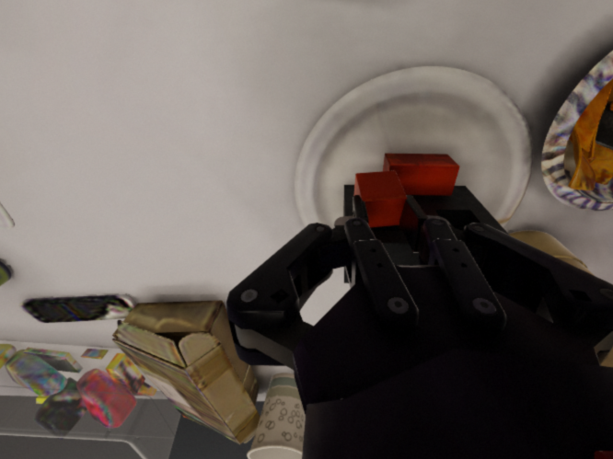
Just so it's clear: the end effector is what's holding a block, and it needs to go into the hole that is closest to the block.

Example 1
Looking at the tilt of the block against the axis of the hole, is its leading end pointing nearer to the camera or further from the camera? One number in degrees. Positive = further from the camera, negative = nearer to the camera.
15

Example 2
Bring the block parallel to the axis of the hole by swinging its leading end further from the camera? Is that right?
No

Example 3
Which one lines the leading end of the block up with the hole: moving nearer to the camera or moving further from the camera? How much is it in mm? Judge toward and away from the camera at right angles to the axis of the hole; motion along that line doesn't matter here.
9 mm further

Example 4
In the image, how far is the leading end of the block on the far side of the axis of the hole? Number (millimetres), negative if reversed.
-9

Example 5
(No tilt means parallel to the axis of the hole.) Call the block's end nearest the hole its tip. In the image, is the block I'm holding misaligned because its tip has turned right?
No

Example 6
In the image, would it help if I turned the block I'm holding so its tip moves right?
Yes

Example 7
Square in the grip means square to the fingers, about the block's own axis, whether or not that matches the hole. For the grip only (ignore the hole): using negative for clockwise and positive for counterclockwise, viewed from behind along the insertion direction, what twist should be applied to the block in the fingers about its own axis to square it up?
-7°

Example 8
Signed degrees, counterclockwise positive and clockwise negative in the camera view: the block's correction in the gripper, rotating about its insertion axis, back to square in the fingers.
-7°

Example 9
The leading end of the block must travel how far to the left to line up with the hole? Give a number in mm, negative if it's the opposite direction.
-7

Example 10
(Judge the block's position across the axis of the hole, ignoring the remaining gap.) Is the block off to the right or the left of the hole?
It's off to the left.

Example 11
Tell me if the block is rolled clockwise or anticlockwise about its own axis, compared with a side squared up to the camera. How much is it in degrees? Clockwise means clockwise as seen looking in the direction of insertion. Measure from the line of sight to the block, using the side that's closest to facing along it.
21° anticlockwise
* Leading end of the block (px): (375, 212)
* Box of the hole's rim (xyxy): [364, 208, 407, 230]
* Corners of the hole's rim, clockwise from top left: (364, 208), (399, 209), (407, 230), (367, 230)
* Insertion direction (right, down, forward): [0.00, 0.86, 0.51]
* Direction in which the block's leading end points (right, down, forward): [0.00, 0.69, 0.72]
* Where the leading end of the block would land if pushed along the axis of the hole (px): (374, 224)
